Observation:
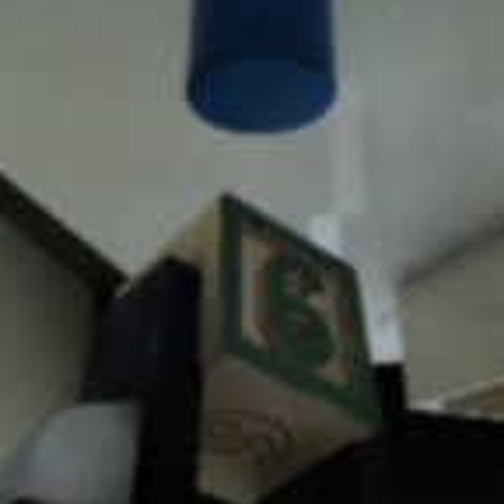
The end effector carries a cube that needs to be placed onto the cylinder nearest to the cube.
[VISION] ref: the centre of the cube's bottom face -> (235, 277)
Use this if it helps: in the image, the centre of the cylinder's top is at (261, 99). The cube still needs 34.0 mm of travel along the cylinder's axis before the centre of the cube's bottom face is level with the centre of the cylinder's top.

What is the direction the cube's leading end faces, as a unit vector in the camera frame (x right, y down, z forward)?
[-0.01, -0.61, 0.79]
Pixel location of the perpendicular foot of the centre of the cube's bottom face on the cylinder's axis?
(262, 266)
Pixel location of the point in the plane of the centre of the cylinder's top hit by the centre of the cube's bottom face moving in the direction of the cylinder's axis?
(237, 114)
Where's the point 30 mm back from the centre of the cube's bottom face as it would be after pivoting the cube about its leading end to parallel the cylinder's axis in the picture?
(232, 464)
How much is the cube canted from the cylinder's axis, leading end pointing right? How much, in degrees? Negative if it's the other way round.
-1
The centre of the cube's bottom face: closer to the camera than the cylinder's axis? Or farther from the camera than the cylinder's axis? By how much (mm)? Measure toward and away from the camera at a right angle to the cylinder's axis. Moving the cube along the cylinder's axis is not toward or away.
Farther, 5.3 mm
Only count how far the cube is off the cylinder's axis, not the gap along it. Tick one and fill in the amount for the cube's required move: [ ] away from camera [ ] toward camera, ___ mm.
Toward camera, 5.3 mm
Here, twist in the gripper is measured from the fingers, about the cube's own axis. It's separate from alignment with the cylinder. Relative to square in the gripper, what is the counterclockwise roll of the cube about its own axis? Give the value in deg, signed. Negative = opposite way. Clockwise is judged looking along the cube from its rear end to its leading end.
-1
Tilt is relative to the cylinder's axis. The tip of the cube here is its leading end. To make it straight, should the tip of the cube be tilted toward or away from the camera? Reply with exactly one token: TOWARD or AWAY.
TOWARD
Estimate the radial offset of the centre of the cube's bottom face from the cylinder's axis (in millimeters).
7.1 mm
